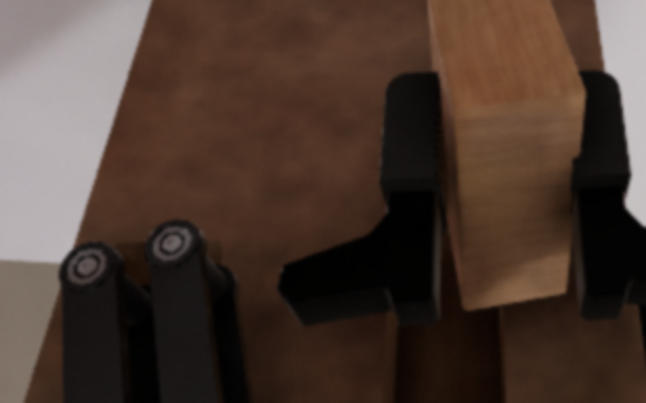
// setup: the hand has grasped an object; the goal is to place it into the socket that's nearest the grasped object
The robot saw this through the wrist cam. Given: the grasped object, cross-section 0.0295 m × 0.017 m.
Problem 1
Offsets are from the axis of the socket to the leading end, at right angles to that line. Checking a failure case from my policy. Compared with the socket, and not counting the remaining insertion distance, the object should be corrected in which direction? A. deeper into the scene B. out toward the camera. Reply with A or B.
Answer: B

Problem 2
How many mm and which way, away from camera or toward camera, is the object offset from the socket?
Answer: 11.8 mm away from the camera.

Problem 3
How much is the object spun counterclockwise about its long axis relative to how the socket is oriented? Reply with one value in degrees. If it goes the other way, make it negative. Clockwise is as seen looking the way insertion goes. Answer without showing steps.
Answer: +9

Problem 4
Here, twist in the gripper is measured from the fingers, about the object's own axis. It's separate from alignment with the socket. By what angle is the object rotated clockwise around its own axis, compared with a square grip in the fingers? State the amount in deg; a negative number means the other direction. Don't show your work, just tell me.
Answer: -9

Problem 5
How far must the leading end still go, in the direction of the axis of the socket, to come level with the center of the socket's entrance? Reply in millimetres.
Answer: 9.4 mm

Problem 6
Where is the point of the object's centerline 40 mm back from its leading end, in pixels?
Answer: (499, 54)

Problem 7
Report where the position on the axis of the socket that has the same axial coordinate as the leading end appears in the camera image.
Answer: (443, 298)

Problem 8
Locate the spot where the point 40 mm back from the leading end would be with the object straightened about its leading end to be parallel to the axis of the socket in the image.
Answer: (504, 94)

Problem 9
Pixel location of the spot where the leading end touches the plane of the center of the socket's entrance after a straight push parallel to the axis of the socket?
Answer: (498, 254)

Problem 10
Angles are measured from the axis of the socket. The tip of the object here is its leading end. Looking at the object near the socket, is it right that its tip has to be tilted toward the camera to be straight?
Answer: No

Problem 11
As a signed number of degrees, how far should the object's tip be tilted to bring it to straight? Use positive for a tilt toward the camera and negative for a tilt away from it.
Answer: -11°

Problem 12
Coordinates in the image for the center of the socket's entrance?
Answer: (445, 319)

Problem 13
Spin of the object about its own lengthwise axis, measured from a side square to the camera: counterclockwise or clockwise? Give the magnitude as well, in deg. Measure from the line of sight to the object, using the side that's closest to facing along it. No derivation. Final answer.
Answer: Counterclockwise, 11 deg

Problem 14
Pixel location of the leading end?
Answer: (499, 230)
